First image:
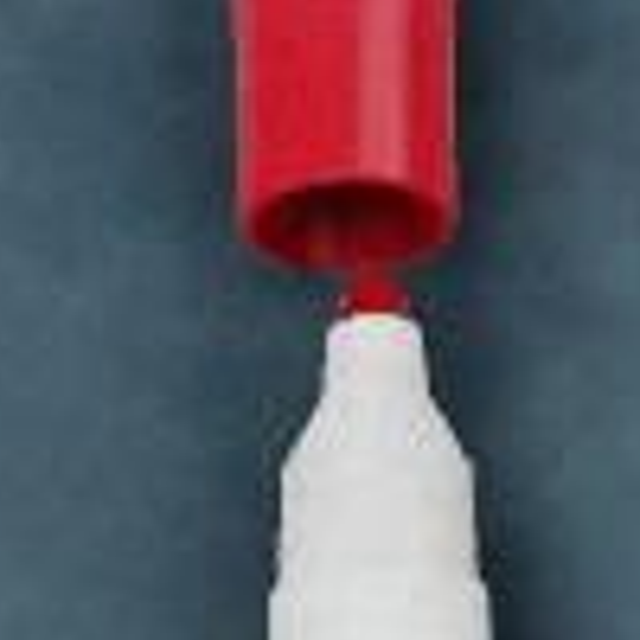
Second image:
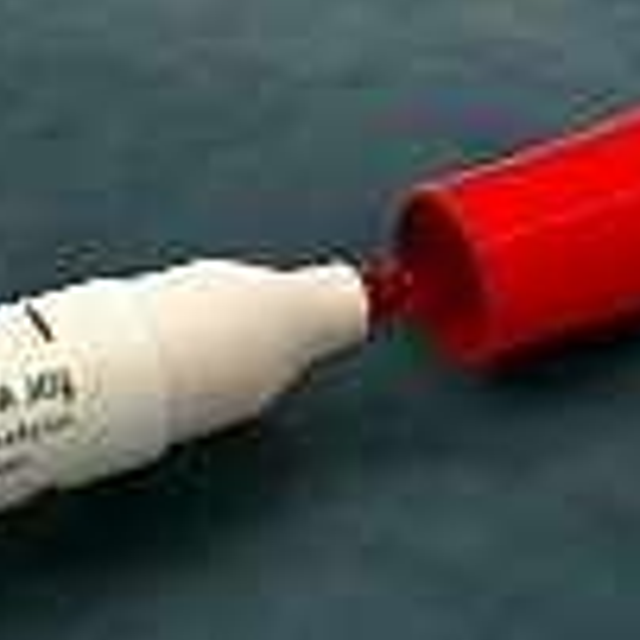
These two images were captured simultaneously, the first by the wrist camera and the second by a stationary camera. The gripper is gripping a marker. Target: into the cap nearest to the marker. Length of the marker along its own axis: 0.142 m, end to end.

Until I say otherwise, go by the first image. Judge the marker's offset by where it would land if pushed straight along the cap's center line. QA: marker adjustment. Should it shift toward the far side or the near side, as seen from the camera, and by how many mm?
Far side, 2 mm
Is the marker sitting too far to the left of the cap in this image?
No
